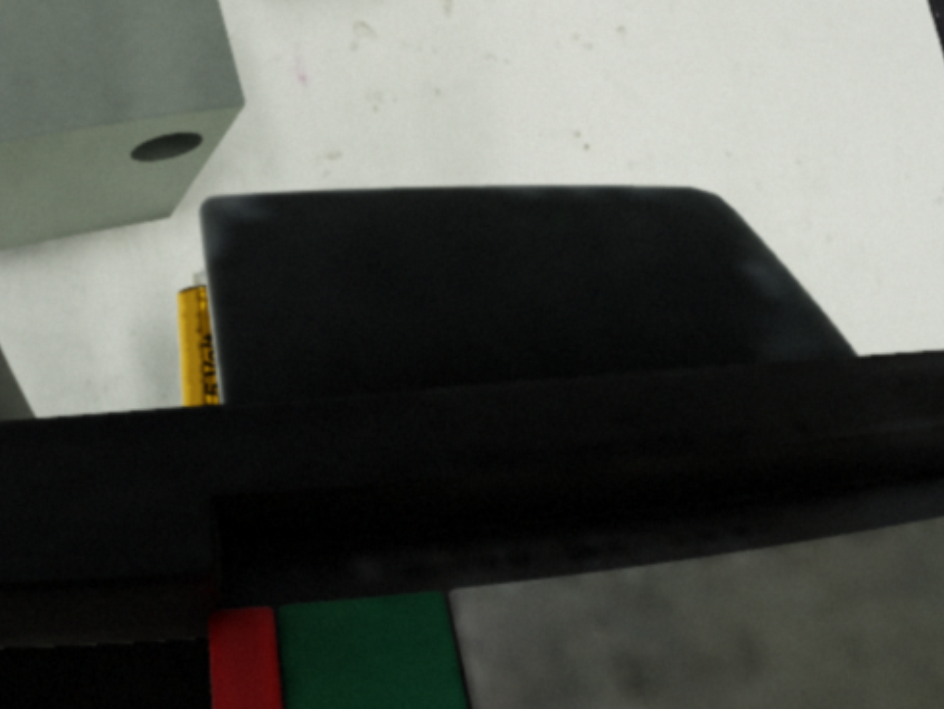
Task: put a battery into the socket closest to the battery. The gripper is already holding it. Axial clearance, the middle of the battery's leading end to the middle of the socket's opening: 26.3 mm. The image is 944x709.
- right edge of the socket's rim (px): (202, 138)
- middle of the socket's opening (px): (166, 147)
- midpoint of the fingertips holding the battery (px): (213, 425)
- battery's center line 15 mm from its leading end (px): (210, 376)
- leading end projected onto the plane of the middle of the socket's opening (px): (171, 150)
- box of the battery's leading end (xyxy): [175, 283, 234, 298]

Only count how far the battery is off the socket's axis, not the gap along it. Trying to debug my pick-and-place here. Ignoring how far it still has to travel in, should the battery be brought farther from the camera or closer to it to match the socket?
Closer

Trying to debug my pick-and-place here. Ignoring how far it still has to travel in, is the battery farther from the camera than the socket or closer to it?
Farther
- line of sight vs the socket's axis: 71°
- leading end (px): (205, 291)
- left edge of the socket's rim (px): (130, 156)

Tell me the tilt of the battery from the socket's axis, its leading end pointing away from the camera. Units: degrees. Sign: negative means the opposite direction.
5
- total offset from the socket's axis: 2.5 mm
